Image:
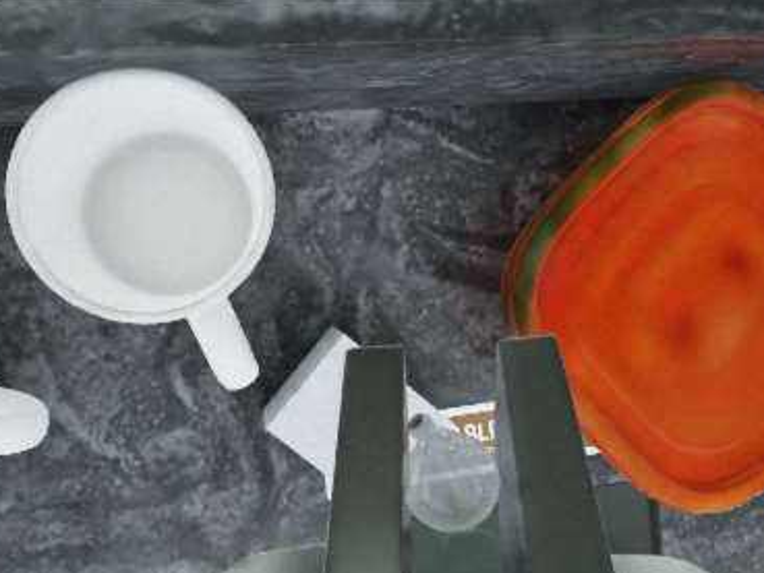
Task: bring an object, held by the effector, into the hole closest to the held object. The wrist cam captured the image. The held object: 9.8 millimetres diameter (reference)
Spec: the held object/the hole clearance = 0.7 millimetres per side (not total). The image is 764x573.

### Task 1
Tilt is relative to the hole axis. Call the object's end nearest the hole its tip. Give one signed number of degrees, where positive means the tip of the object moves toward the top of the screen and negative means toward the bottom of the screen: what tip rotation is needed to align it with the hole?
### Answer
12
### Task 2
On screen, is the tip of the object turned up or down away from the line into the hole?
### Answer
down
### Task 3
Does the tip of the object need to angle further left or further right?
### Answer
Further left
